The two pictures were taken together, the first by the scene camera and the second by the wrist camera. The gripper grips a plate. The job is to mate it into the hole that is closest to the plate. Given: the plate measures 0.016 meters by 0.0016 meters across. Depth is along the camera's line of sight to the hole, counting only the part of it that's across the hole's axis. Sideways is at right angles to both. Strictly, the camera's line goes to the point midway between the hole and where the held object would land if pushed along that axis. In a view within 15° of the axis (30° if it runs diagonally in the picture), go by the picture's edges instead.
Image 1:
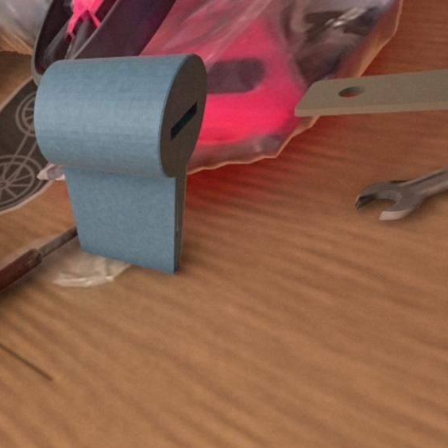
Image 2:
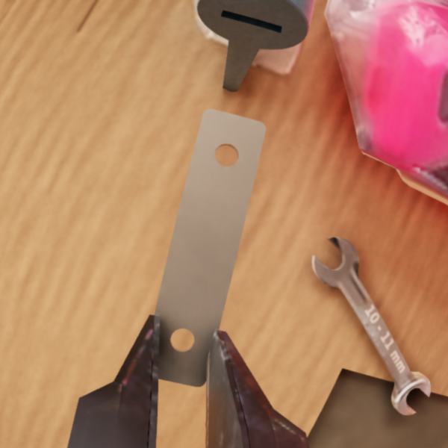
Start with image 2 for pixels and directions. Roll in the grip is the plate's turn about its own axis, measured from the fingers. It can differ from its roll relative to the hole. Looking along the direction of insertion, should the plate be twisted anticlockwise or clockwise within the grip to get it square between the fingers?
clockwise
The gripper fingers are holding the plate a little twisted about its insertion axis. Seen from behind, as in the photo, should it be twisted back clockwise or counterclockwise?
Clockwise
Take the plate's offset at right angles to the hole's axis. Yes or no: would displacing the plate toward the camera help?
No
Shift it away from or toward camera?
Away
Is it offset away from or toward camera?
Toward
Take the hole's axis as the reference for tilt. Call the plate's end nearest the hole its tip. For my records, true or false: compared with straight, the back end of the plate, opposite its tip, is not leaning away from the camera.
True
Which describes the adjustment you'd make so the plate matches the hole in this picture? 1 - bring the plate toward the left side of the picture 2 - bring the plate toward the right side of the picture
1
